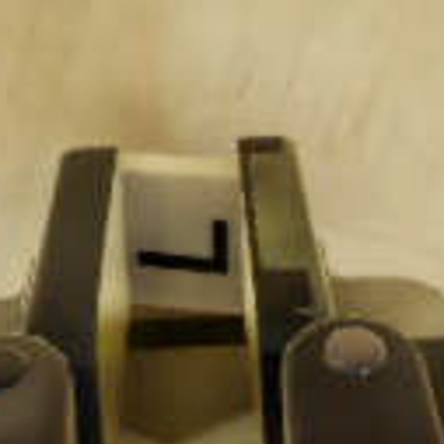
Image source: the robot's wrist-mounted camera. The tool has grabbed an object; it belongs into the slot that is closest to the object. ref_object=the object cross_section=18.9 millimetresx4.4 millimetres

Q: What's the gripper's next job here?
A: Roll the object 13° anticlockwise, as seen from its rear end. Shift the object 2.4 mm to the left and 3.7 mm nearer to the camera. Then push it straight in.
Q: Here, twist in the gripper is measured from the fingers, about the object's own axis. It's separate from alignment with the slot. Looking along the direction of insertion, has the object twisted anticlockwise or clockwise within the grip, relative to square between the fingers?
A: clockwise
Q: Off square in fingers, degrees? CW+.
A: +14°
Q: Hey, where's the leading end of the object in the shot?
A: (192, 301)
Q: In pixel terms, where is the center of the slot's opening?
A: (174, 332)
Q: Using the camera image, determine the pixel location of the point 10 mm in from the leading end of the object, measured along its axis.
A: (188, 230)
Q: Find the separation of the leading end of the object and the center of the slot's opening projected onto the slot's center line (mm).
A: 1.5 mm
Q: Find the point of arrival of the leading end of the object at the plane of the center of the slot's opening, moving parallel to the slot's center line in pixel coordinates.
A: (192, 312)
